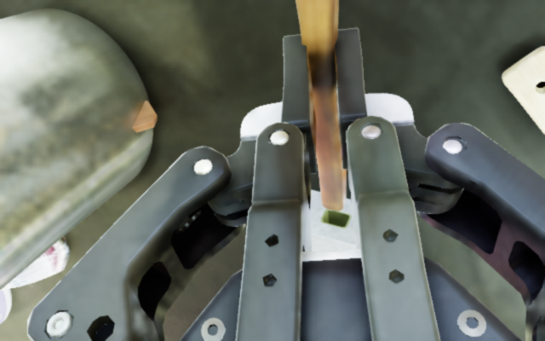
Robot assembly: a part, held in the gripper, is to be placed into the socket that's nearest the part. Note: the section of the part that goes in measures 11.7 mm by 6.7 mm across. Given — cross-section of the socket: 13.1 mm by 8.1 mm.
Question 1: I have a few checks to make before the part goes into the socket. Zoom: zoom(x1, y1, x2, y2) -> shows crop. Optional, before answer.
zoom(280, 150, 400, 270)
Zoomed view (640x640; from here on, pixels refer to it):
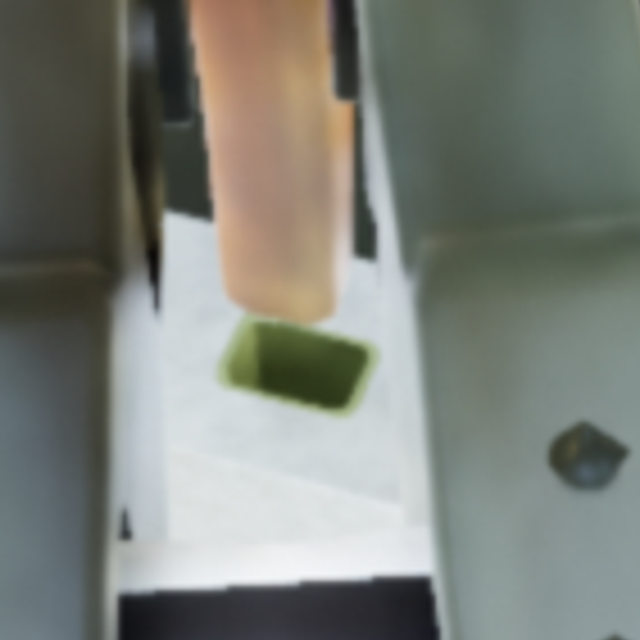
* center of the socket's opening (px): (297, 364)
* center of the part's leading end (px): (288, 295)
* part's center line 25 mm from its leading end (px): (280, 190)
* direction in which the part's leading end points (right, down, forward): [0.13, 0.43, 0.90]
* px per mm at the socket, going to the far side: 8.6
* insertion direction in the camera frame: [0.13, 0.60, 0.79]
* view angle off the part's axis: 21.6°
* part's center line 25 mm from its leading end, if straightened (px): (275, 140)
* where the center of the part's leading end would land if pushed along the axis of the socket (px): (293, 362)
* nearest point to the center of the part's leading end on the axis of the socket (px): (291, 297)
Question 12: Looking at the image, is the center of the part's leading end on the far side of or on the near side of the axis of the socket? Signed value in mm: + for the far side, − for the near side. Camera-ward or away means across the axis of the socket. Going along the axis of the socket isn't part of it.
0.3
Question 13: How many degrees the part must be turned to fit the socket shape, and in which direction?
5.5° clockwise
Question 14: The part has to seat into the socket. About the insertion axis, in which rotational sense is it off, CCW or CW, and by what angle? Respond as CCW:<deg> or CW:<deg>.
CCW:5.5
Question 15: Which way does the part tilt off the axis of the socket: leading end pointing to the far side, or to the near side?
far side
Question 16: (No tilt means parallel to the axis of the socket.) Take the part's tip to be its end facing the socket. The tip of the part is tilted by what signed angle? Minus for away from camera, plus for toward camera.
-11.9°
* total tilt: 11.9°
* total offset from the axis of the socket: 0.5 mm
